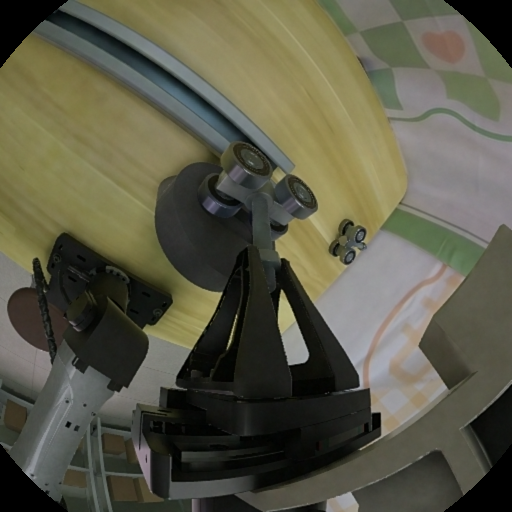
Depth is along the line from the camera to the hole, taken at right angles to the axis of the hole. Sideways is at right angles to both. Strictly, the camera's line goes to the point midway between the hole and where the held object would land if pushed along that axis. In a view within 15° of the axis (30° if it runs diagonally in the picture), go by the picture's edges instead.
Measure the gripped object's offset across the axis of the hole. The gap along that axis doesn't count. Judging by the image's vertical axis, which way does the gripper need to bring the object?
Up
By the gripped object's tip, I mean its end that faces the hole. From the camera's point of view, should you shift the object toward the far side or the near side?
The far side
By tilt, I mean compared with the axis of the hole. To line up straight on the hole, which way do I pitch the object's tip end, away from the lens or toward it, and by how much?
Toward the lens, 7°
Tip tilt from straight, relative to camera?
7° away from the camera.
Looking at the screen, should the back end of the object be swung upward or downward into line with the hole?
downward
